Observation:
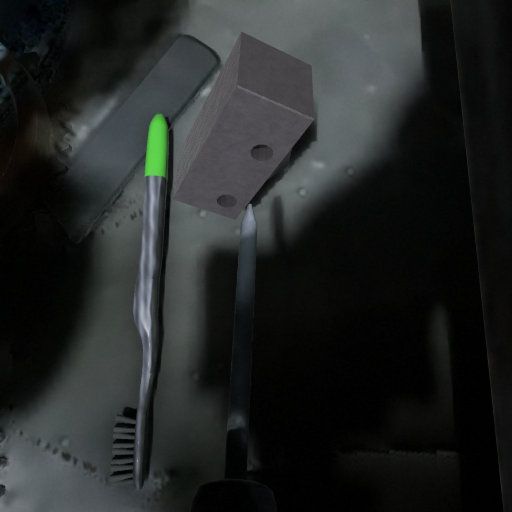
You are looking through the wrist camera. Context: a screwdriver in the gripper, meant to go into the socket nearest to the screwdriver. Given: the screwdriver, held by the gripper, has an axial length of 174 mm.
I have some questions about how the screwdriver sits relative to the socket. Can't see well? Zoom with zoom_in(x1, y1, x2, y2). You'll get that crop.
zoom_in(160, 90, 370, 300)
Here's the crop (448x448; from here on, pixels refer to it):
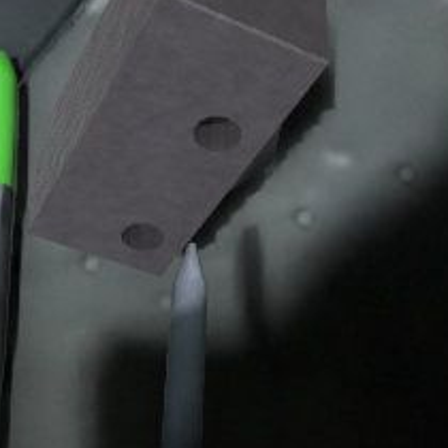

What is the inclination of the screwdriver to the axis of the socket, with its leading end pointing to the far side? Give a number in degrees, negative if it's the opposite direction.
0.0

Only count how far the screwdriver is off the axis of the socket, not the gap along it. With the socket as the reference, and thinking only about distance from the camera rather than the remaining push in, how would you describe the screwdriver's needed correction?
Further from the camera

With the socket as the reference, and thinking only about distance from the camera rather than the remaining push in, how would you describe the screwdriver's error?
Closer to the camera than the target

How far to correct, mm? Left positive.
-3.2 mm

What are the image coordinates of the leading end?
(192, 245)

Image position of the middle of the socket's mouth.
(217, 134)

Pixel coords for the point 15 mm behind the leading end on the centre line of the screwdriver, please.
(188, 329)

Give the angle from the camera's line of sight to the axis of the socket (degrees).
44.8 degrees

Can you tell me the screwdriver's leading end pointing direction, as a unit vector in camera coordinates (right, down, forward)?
[0.03, -0.84, 0.55]

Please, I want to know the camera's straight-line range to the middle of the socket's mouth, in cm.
17.4 cm

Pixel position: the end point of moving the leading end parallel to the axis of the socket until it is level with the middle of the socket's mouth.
(198, 113)
